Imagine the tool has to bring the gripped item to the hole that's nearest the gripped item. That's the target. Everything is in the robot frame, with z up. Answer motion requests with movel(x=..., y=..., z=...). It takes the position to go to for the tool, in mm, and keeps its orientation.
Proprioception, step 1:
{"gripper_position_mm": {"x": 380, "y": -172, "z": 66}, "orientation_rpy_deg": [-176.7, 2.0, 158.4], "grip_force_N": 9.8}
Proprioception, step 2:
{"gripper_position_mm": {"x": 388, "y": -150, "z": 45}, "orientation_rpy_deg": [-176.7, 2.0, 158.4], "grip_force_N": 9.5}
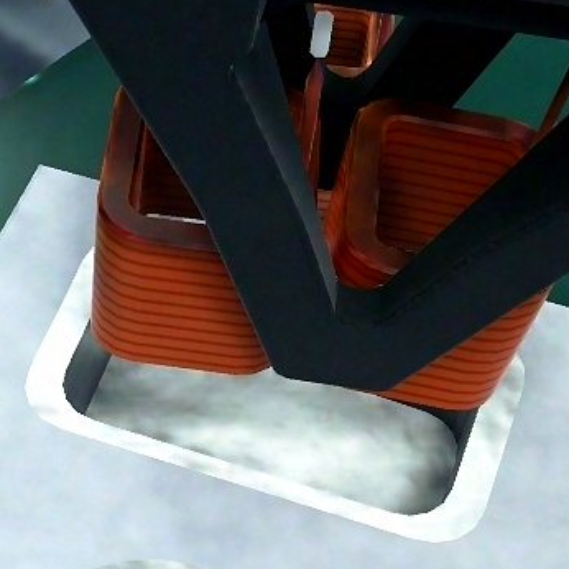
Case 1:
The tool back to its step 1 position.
movel(x=380, y=-172, z=66)
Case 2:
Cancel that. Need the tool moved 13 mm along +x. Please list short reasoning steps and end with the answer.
Now at {"x": 388, "y": -150, "z": 45}
Move by {"x": 13, "y": 0, "z": 0}
x: 388 + 13 = 401
y: -150 + 0 = -150
z: 45 + 0 = 45
Final answer: movel(x=401, y=-150, z=45)
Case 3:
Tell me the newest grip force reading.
9.5 N
